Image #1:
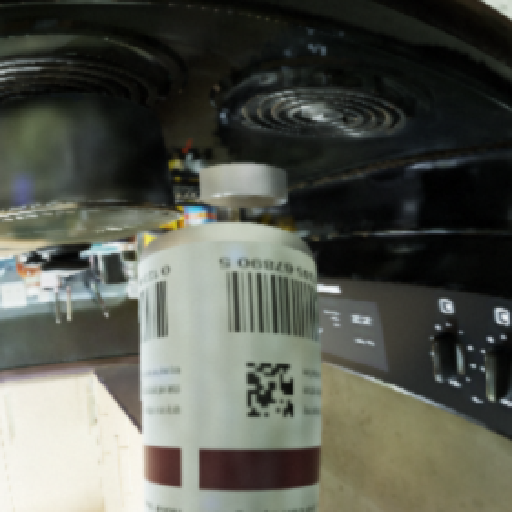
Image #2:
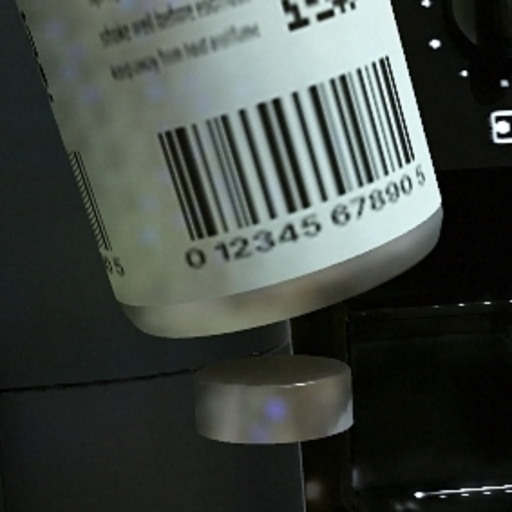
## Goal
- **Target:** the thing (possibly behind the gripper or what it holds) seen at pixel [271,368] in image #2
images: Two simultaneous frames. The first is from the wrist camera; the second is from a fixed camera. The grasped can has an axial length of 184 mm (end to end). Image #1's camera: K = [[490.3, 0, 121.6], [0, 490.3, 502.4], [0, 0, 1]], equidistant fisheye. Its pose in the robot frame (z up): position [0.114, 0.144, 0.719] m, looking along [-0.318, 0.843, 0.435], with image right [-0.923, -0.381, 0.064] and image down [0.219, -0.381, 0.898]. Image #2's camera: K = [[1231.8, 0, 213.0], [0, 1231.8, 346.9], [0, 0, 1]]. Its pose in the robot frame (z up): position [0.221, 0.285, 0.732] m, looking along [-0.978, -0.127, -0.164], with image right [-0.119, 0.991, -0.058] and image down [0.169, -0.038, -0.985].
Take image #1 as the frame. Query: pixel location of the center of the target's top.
[244, 202]
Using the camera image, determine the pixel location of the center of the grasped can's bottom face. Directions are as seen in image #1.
[226, 250]
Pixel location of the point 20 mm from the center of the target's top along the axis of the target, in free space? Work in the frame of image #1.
[247, 265]
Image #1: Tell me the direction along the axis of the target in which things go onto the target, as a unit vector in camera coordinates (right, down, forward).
[-0.06, -0.90, -0.43]
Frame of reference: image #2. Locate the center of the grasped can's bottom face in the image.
[285, 279]
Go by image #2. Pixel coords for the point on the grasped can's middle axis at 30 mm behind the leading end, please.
[231, 95]
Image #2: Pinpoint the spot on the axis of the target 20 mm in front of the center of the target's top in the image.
[265, 247]
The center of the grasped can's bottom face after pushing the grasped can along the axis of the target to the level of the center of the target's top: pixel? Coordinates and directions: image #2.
[290, 373]
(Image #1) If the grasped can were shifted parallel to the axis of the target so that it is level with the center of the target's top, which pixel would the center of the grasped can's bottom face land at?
[223, 202]
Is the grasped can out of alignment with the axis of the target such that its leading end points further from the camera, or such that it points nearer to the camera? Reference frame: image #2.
Further
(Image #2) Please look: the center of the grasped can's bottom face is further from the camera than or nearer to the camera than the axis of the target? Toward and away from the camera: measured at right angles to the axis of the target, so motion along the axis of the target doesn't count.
Nearer
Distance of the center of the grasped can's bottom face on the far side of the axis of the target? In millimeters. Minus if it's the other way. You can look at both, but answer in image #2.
-5
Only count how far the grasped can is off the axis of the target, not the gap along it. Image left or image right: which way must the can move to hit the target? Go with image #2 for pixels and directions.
Image left
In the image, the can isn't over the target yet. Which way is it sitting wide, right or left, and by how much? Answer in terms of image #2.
Right, 3 mm
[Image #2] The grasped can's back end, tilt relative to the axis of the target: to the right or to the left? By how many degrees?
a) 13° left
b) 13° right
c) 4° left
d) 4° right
a
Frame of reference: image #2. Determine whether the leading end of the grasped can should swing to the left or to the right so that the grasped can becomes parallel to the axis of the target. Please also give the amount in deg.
Left, 13°
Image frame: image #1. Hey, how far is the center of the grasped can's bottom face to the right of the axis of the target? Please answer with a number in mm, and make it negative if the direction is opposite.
-6
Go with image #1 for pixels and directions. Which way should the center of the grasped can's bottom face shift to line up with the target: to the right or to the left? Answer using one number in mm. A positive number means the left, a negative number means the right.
-6
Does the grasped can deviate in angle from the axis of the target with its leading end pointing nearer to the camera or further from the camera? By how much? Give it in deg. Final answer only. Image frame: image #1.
Further, 15°
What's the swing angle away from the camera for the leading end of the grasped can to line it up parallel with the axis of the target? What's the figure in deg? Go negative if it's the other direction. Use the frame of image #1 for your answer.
-15
